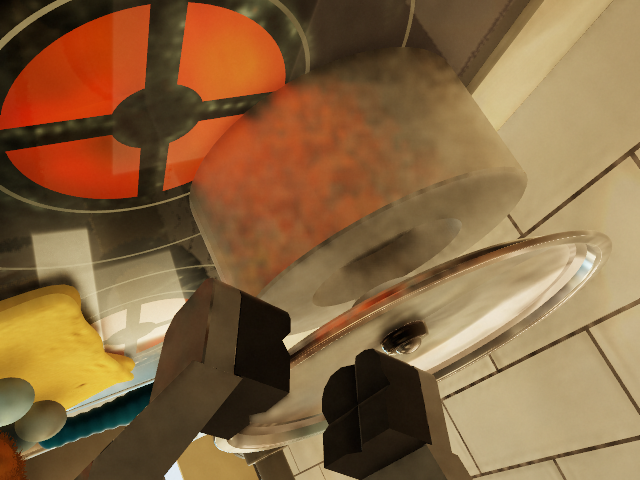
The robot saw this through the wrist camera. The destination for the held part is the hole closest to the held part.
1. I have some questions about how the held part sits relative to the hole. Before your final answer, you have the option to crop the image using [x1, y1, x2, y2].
[160, 150, 490, 480]
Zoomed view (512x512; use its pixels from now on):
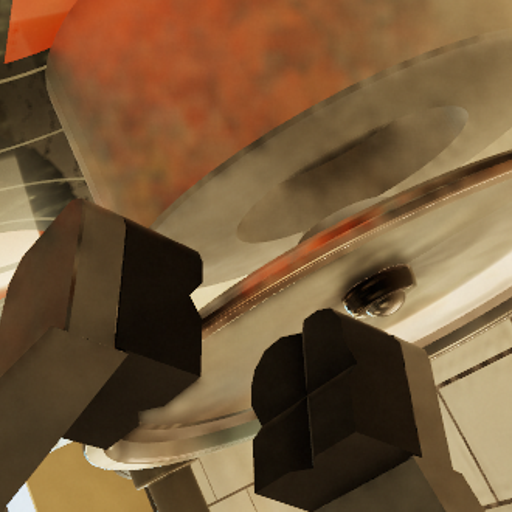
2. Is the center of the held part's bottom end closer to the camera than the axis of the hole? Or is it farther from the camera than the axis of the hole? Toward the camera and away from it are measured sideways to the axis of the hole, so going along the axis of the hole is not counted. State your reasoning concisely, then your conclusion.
Leading end at (346, 227), hole at (352, 179)
Gap along the axis ≈ 6.8 mm
Pushed straight in, it lands at (325, 189)
Its miss has a component of 3.8 px closer to the camera
Scale that way ≈ 1.53 px/mm
Offset = 3.8 / 1.53 = 2.5 mm
Answer: closer
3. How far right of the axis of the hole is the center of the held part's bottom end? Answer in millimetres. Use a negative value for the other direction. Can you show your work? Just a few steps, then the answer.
Leading end at (346, 227), hole at (352, 179)
Gap along the axis ≈ 6.8 mm
Pushed straight in, it lands at (325, 189)
Its miss has a component of 28.7 px left
Scale that way ≈ 6.32 px/mm
Offset = 28.7 / 6.32 = 4.5 mm
Answer: -4.5
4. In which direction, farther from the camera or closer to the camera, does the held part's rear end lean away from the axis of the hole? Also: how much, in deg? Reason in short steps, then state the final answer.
If it were straight, the held part would be seen about 79° from end-on
It's seen about 72° from end-on
Its rear end leans 79 - 72 = 7° closer to the camera, so its leading end points farther from the camera
Answer: closer, 7°
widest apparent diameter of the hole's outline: 261 px
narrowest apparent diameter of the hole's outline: 63 px
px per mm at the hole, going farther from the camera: 1.5
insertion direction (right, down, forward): [-0.43, -0.84, 0.33]
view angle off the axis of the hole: 76°
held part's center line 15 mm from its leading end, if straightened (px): (393, 314)
